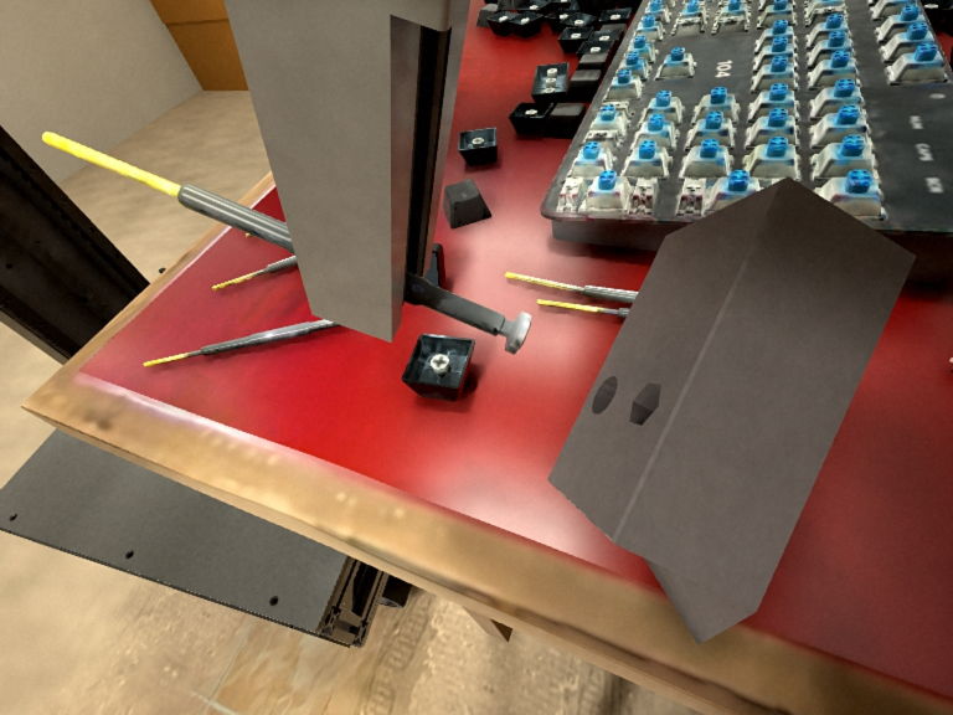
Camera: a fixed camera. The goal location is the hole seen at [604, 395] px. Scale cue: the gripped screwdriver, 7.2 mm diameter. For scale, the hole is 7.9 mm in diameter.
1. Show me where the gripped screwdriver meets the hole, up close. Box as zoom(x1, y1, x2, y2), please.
zoom(360, 190, 710, 540)
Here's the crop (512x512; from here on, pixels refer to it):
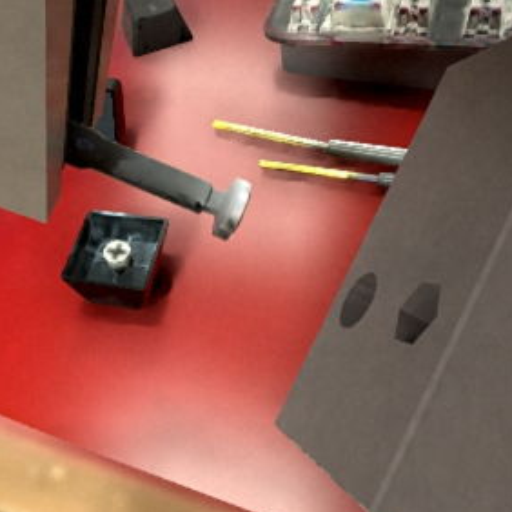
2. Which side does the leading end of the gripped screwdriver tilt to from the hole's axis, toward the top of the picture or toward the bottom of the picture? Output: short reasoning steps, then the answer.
Leading end at (240, 213)
20 mm back along its center line: (75, 144)
If it were straight, that would be at (81, 129)
The difference has a component of 16.3 px toward the bottom of the picture
At about 9.11 px/mm, that's 16.3 / 9.11 = 1.8 mm
Its back end leans asin(1.8 / 20) = 5° that way, so its leading end points toward the top of the picture
So: Up
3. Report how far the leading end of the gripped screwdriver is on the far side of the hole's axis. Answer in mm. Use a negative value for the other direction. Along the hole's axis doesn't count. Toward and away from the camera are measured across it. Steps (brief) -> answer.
Leading end at (240, 213), hole at (357, 300)
Gap along the axis ≈ 19.3 mm
Pushed straight in, it lands at (385, 289)
Its miss has a component of 18.6 px nearer to the camera
Scale that way ≈ 3.45 px/mm
Offset = 18.6 / 3.45 = 5.4 mm
So: -5.4
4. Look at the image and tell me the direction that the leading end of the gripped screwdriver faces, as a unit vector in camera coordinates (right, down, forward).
[0.92, 0.38, 0.07]
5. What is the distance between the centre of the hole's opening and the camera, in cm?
8.7 cm
